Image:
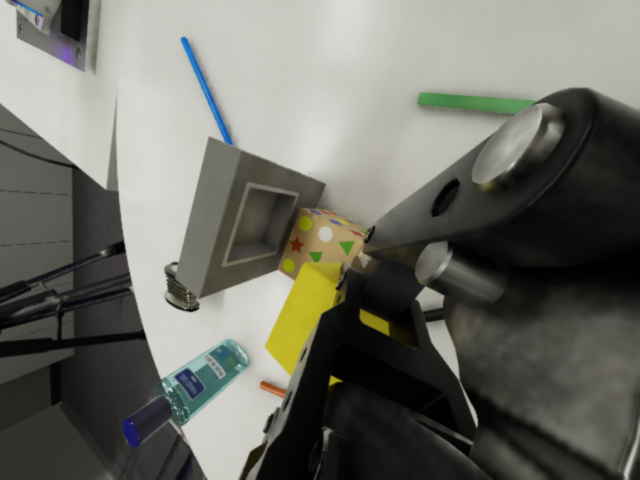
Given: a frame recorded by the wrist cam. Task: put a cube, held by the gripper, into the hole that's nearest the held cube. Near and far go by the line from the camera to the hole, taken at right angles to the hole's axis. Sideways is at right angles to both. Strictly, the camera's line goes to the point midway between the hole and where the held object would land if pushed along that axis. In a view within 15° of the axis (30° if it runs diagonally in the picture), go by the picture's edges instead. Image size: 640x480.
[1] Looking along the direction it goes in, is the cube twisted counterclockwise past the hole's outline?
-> No.
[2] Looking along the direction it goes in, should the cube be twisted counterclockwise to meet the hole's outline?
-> Yes.
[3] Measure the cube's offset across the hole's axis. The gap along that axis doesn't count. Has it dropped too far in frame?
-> Yes
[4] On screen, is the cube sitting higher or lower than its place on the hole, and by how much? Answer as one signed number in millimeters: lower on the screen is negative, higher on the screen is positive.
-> -23.9 mm
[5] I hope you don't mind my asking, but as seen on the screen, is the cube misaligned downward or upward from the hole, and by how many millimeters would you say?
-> Downward, 23.9 mm
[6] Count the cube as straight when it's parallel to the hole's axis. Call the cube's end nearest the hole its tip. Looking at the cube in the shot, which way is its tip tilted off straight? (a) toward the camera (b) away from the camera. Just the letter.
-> b
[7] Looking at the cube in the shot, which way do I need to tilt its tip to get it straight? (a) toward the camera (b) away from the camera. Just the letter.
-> a
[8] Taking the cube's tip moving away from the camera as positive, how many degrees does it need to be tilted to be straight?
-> -10°
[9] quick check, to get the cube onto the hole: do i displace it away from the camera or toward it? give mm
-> away from the camera, 3.0 mm
